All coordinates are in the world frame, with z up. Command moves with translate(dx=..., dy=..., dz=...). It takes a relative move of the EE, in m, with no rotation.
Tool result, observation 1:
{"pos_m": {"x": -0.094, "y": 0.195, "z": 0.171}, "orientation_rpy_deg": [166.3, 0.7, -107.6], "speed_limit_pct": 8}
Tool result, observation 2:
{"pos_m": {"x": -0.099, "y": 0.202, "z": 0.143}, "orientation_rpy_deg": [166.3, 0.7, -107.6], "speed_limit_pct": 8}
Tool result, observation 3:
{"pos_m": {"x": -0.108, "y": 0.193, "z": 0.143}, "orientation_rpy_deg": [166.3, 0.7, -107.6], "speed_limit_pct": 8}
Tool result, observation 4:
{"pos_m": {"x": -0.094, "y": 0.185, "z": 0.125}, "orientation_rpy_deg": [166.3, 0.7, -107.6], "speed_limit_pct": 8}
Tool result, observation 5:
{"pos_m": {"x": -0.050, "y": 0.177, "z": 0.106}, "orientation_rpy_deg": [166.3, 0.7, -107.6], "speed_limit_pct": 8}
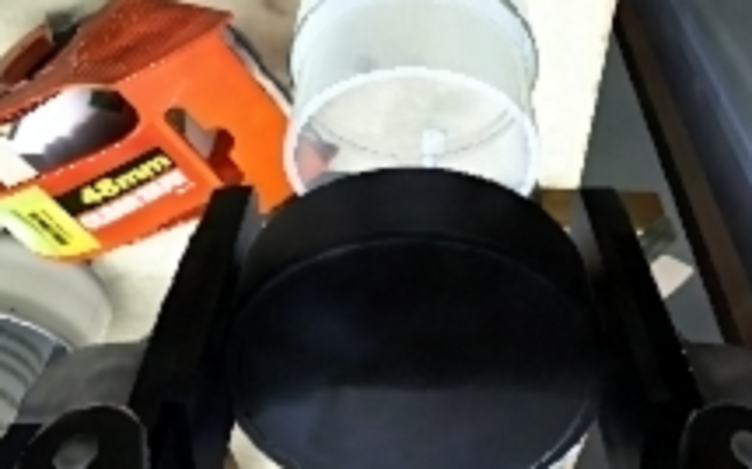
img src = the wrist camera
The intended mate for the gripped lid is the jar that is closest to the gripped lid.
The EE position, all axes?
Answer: {"x": -0.050, "y": 0.177, "z": 0.106}
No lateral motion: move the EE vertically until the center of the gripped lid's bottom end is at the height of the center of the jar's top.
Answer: translate(dx=0.000, dy=0.000, dz=-0.018)
